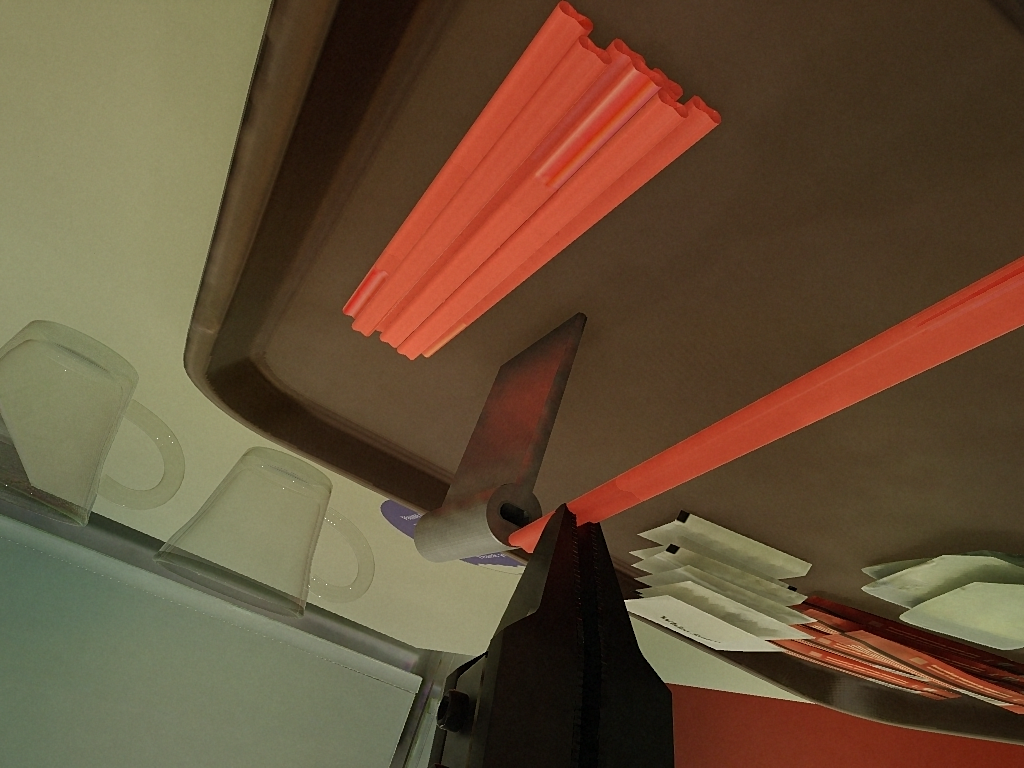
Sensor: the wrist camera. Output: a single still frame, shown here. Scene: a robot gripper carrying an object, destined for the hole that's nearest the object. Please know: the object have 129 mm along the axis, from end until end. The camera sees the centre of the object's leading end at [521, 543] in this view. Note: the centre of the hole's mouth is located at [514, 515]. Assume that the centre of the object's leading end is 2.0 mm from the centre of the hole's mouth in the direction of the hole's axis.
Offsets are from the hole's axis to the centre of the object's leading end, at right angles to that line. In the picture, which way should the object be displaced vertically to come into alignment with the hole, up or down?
Up
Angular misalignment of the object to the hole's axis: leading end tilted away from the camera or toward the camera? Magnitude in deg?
0°
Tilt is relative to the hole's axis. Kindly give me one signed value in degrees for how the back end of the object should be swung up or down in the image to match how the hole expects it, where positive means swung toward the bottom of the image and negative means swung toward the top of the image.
+7°
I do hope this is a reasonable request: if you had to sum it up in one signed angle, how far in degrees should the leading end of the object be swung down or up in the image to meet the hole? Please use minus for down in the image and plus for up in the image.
+7°
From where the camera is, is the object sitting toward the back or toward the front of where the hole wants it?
front
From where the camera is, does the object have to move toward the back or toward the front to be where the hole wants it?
back
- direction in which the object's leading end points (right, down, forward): [-0.42, 0.40, 0.82]
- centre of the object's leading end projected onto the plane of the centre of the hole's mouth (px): [517, 544]
